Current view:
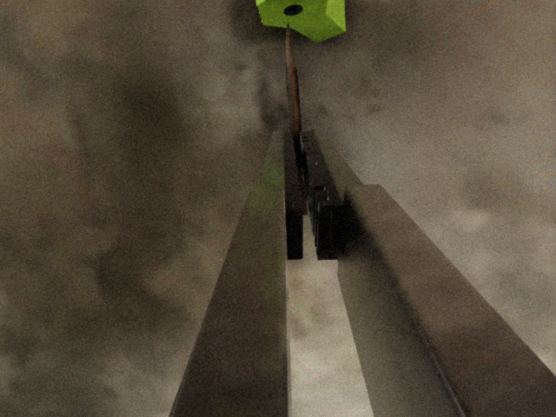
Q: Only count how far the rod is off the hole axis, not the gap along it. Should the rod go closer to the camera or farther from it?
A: Farther
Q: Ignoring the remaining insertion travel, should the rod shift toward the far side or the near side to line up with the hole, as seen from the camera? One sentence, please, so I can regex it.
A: It should shift toward the far side.
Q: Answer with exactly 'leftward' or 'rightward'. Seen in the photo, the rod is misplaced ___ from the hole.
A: leftward
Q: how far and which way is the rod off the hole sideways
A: 2.2 mm left
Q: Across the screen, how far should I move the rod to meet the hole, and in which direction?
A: 2.2 mm to the right
